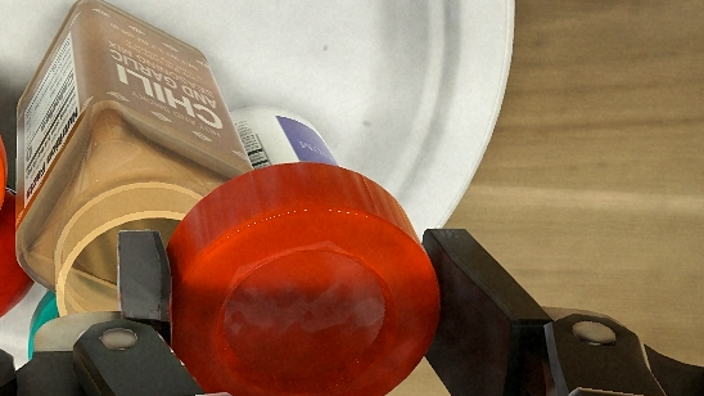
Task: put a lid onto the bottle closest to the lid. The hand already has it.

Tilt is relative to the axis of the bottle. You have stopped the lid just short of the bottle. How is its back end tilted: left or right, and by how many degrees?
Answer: Left, 3°
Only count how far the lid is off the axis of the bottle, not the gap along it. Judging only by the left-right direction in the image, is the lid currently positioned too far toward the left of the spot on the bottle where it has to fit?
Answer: No
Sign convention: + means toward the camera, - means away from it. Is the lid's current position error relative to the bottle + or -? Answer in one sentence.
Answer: The error is +.
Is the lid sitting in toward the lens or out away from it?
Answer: in
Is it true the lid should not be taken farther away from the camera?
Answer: No
